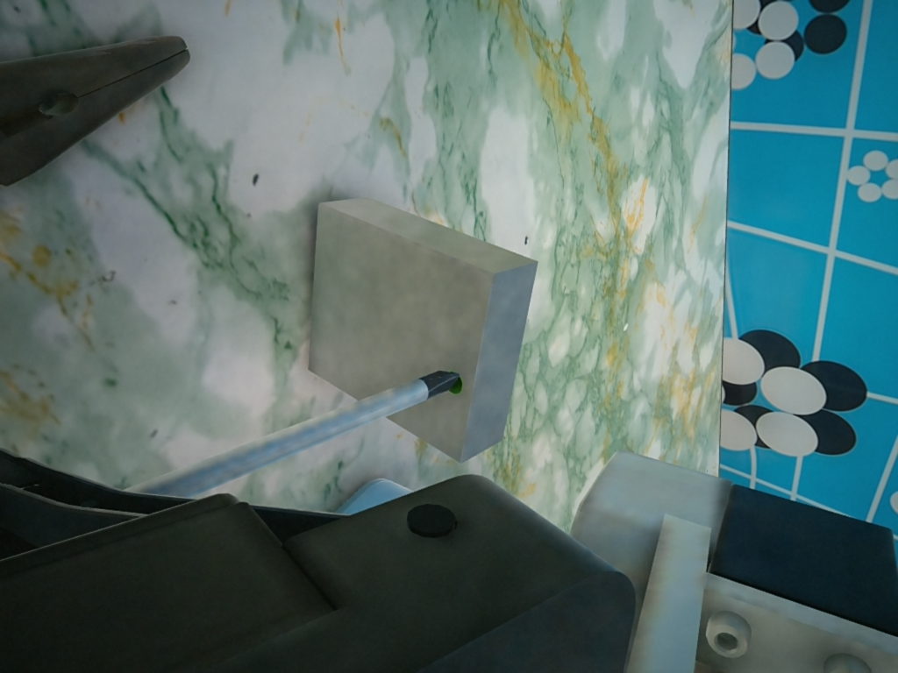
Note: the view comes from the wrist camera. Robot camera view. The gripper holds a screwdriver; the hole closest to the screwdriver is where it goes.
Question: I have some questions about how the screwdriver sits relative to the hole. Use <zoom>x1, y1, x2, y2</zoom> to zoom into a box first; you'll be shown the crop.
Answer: <zoom>390, 330, 520, 460</zoom>
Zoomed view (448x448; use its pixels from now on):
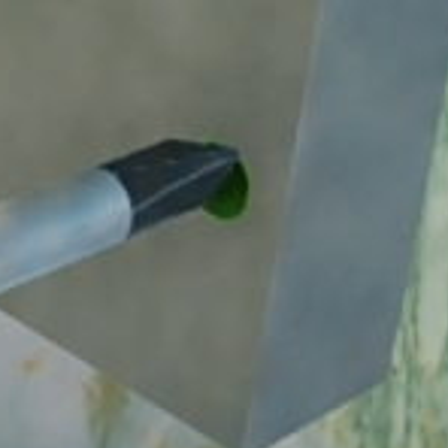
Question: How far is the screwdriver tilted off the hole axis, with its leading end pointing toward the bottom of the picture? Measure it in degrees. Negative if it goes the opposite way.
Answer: 1
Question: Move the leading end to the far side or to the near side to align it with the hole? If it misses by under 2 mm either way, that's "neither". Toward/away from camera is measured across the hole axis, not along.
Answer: Far side
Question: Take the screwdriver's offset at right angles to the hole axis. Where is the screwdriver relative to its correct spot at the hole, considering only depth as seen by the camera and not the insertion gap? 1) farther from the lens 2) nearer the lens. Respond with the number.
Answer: 2
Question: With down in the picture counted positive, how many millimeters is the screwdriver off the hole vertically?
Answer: -1.5 mm
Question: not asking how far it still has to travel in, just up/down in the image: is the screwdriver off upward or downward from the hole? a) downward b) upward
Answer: b
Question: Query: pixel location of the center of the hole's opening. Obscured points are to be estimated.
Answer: (217, 180)
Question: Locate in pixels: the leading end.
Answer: (234, 153)
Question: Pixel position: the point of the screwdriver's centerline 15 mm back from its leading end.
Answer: (103, 205)
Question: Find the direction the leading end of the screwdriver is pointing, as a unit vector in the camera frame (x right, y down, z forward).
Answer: [0.66, -0.22, 0.71]
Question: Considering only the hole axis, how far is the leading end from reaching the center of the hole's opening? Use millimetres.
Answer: 6.1 mm
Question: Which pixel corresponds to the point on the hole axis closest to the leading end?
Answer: (169, 201)
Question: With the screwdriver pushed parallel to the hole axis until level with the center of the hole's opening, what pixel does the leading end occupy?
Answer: (282, 133)
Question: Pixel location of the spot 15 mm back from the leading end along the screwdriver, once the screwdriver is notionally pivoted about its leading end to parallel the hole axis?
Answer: (106, 208)
